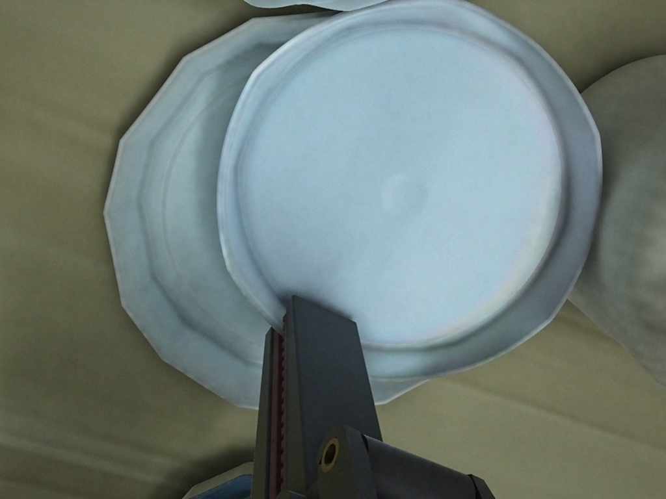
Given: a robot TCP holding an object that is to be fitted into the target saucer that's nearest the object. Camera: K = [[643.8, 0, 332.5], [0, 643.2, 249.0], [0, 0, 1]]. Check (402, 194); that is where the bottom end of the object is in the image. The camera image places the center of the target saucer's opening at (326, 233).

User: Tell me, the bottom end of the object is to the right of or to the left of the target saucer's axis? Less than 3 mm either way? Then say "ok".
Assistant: Right
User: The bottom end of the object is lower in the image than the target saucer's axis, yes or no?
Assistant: No
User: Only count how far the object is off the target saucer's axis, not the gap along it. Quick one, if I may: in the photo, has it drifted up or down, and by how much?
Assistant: Up, 15.0 mm
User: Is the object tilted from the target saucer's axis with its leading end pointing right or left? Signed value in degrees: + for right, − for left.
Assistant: +7
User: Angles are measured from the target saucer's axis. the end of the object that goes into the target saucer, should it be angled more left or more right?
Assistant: left
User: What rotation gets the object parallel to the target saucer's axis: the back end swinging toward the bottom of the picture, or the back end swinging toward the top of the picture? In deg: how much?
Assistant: 5° down
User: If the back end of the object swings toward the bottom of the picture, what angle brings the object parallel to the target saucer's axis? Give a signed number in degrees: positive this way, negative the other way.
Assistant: +5
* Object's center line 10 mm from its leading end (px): (407, 199)
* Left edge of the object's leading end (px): (236, 197)
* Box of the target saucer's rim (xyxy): [109, 13, 522, 412]
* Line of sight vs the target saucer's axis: 19°
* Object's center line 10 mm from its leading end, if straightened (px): (411, 202)
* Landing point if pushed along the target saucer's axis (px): (394, 186)
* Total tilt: 8°
